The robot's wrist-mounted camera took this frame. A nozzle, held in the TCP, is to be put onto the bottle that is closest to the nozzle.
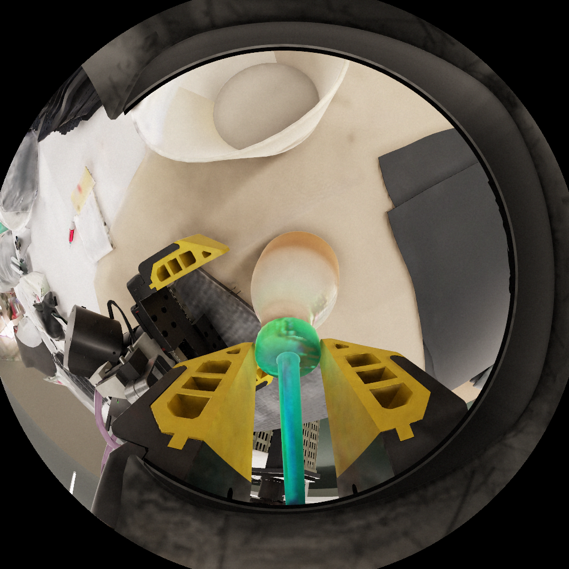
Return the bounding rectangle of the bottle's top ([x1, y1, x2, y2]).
[260, 314, 306, 349]

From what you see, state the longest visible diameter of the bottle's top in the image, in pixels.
47

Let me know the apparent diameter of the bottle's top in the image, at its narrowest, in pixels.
34

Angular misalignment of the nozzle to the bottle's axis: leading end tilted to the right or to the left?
Left

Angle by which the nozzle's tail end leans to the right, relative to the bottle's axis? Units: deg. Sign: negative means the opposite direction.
8

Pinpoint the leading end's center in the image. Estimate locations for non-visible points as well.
[287, 342]

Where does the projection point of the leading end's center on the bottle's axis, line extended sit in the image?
[281, 339]

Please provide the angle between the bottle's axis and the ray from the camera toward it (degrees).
42

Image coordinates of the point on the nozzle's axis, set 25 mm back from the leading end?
[288, 380]

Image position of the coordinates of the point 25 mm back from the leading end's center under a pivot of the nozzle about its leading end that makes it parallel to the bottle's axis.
[279, 382]

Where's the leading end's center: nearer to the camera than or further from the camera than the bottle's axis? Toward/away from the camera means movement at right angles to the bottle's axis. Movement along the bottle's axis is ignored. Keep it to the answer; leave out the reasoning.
Further

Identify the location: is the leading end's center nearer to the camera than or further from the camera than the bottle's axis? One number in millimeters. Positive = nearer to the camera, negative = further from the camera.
-1.3

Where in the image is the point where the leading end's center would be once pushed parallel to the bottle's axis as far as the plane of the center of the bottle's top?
[289, 336]

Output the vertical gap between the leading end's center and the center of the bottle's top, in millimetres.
5.0

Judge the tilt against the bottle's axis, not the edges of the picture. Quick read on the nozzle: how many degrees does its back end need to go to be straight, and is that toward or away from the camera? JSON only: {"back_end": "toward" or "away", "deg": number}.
{"back_end": "away", "deg": 6}

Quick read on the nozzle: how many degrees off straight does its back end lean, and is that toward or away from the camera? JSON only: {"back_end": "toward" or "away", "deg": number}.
{"back_end": "toward", "deg": 6}

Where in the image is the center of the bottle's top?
[283, 333]
